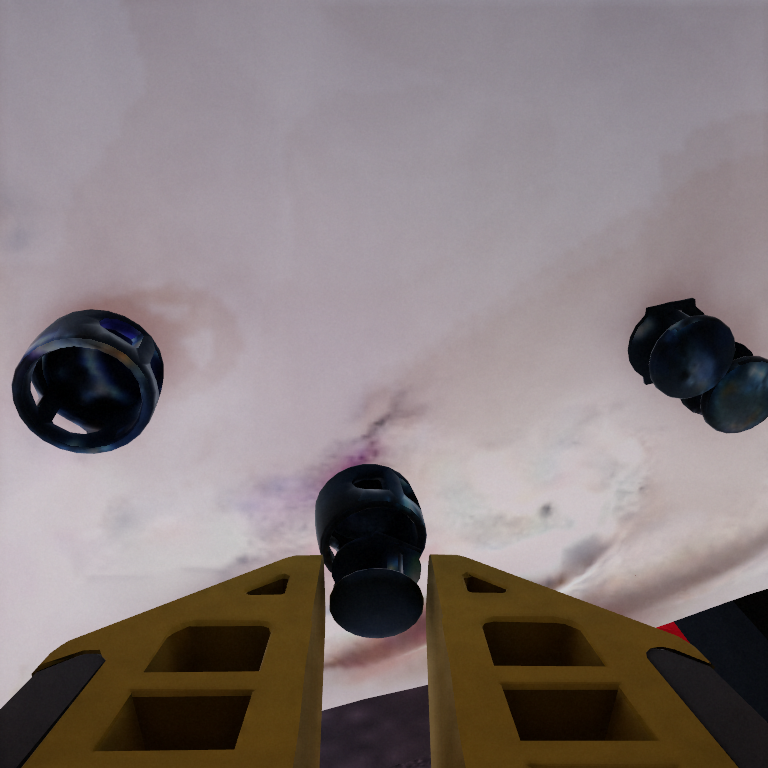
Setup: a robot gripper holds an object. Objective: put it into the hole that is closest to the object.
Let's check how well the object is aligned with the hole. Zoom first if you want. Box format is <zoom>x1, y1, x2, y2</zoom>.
<zoom>300, 480, 460, 640</zoom>
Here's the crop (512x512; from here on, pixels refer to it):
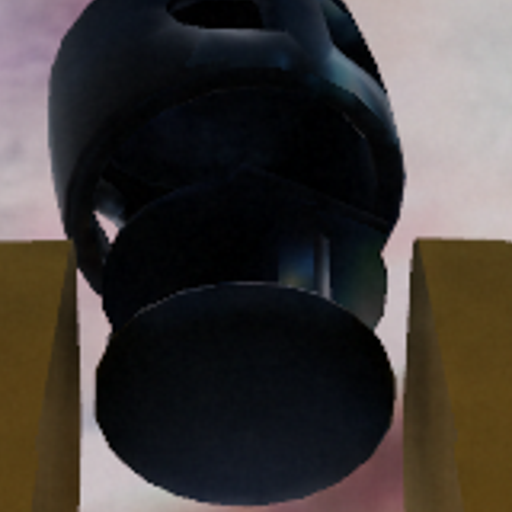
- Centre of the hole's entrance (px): (238, 209)
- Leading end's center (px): (244, 277)
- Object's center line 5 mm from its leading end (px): (244, 364)
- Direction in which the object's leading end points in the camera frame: [-0.01, -0.52, 0.85]
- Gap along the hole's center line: 1.7 mm
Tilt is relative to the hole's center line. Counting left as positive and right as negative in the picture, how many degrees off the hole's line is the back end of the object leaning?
10°
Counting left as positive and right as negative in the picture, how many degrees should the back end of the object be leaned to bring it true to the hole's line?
-10°
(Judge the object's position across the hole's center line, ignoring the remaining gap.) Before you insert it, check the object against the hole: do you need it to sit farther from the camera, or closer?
Closer
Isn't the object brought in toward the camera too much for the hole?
No
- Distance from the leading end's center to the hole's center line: 2.6 mm
